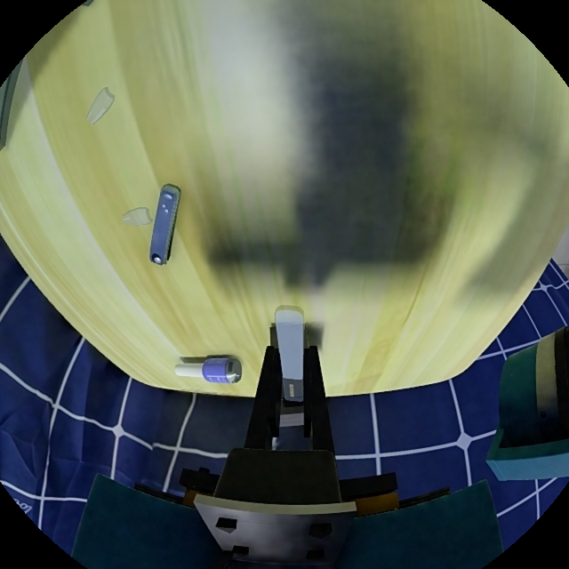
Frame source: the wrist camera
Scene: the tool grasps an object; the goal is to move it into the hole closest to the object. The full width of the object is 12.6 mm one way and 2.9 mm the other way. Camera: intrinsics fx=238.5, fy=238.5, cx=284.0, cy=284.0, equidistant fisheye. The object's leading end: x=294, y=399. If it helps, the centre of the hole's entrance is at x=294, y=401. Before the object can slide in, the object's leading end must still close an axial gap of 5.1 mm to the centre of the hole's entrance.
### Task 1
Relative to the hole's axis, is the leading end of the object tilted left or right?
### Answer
Left

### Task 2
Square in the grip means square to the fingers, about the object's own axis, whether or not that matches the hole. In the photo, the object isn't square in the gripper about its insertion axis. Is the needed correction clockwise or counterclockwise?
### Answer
Counterclockwise

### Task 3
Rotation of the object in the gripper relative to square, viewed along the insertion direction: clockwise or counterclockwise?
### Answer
Clockwise

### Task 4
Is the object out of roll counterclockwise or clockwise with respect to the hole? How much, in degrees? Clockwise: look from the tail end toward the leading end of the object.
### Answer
12° clockwise

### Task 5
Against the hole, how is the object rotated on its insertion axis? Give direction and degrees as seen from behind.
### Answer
Clockwise 12°

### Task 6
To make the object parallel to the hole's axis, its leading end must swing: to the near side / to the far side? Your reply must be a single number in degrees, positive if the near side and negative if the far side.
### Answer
-7

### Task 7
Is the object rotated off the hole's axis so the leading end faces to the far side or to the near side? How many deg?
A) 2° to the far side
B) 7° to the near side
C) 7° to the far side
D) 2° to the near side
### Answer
B
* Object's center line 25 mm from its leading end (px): x=293, y=382
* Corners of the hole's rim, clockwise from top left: x=282, y=397, x=306, y=395, x=307, y=405, x=282, y=407
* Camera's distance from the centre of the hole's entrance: 17.7 cm
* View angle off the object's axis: 25°
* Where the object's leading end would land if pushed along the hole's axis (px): x=294, y=401
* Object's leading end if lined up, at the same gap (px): x=294, y=399
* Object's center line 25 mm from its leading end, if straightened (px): x=292, y=387
